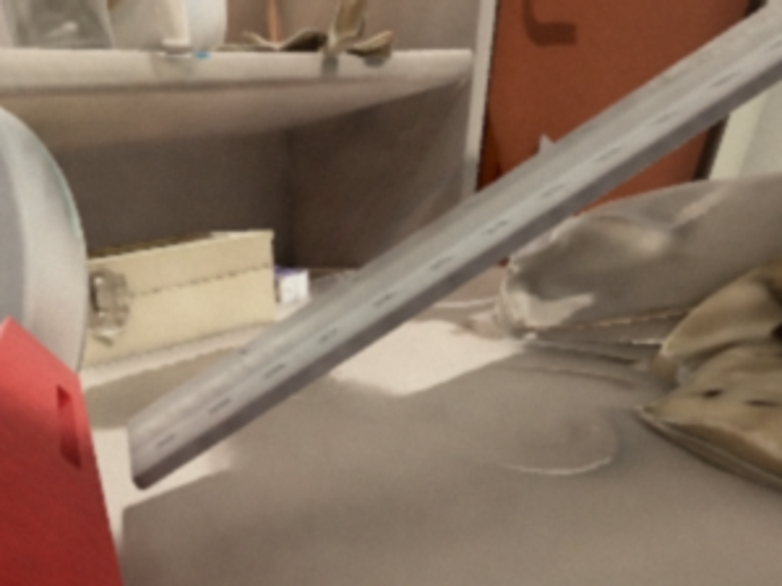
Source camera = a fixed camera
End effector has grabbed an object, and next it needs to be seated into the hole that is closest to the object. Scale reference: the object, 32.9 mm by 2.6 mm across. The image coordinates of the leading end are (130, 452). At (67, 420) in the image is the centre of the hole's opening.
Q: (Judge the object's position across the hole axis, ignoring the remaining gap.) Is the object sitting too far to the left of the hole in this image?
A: No
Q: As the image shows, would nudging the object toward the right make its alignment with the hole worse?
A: Yes
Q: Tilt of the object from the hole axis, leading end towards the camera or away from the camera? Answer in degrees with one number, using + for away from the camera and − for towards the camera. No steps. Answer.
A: -1
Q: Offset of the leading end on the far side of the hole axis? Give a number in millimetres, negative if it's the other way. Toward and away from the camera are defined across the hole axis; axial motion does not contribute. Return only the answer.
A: 6
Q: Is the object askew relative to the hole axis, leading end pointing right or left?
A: left
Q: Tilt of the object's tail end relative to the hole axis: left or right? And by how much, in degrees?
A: right, 11°
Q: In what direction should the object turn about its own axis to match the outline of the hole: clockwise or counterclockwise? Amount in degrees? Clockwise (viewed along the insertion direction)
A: counterclockwise, 7°
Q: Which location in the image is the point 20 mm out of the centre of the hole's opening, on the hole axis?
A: (157, 328)
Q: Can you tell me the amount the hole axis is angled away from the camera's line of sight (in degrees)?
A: 77°
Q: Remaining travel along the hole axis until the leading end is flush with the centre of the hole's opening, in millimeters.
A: 2 mm
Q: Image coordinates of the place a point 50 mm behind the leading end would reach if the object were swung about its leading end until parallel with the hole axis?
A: (345, 240)
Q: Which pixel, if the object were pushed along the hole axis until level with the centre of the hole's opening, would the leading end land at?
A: (122, 460)
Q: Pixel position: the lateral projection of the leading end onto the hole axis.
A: (76, 410)
